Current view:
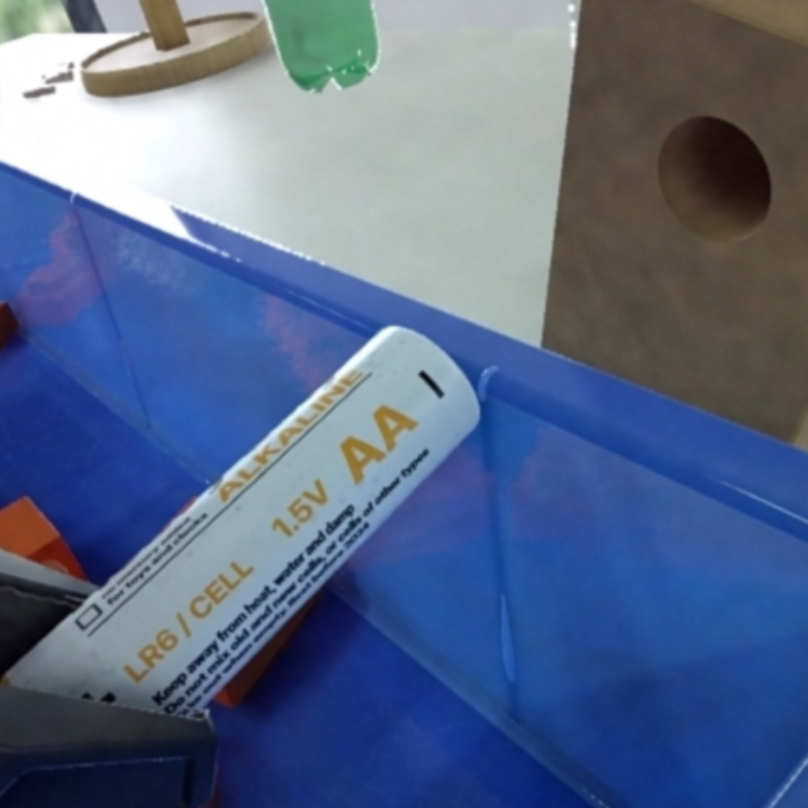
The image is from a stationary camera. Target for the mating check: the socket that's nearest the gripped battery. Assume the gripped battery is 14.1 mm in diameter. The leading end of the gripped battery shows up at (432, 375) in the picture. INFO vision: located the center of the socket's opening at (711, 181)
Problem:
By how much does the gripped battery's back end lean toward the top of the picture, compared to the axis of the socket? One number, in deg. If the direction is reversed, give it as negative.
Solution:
-11
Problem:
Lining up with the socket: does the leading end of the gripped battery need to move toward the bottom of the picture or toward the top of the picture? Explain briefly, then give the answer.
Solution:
Leading end at (432, 375), socket at (711, 181)
Gap along the axis ≈ 48.5 mm
Pushed straight in, it lands at (714, 197)
Its miss has a component of 15.0 px toward the bottom of the picture
Scale that way ≈ 7.76 px/mm
Offset = 15.0 / 7.76 = 1.9 mm
Answer: Up
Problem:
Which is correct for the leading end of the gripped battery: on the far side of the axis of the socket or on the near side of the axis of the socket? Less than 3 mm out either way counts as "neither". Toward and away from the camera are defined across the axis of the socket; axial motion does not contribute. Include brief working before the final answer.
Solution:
Leading end at (432, 375), socket at (711, 181)
Gap along the axis ≈ 48.5 mm
Pushed straight in, it lands at (714, 197)
Its miss has a component of 5.8 px to the far side
Scale that way ≈ 6.21 px/mm
Offset = 5.8 / 6.21 = 0.9 mm
Answer: neither
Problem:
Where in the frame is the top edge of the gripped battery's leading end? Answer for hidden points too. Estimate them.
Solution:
(387, 325)
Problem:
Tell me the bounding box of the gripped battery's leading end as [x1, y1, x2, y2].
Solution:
[383, 322, 483, 425]
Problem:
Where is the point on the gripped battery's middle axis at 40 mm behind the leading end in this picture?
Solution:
(136, 662)
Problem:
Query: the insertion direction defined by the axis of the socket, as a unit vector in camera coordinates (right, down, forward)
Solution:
[0.76, -0.49, 0.43]
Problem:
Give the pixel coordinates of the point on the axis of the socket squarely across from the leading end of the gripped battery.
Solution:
(426, 357)
